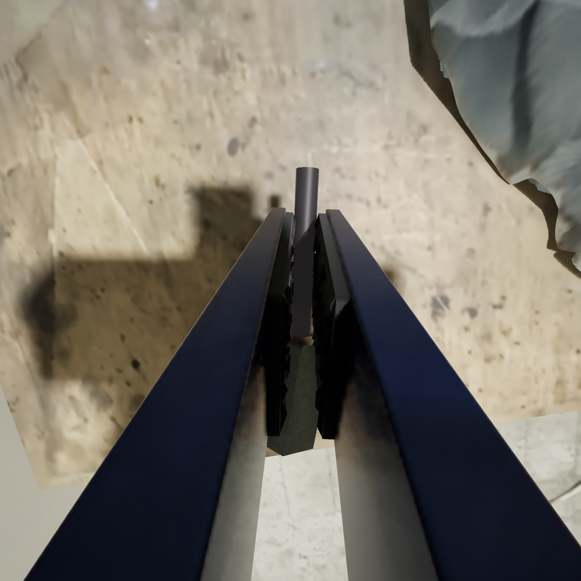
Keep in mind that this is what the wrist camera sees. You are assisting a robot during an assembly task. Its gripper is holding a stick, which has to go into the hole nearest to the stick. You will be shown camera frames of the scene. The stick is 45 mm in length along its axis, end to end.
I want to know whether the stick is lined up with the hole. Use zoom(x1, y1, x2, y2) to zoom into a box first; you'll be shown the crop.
zoom(230, 220, 380, 370)
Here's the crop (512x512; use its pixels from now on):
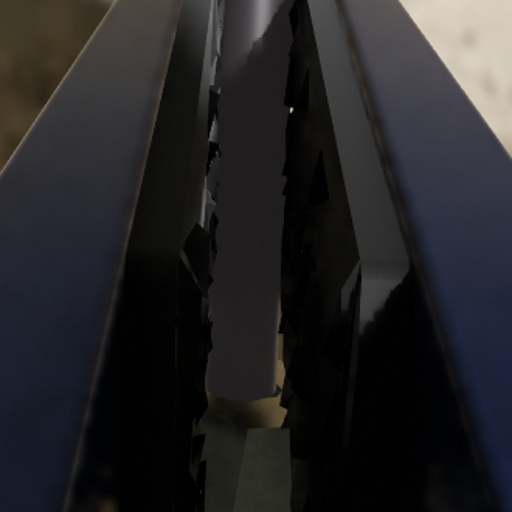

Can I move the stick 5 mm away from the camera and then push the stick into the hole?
No. Swing the stick's tail end 7° right, pivoting on its leading end. Then make that move, and push it straight in.

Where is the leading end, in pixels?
[240, 388]

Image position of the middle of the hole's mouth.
[245, 384]

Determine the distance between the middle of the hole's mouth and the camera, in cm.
9.8 cm

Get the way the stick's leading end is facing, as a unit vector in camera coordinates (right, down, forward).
[-0.03, 0.98, 0.21]

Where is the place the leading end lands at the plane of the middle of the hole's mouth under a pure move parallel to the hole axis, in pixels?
[238, 401]
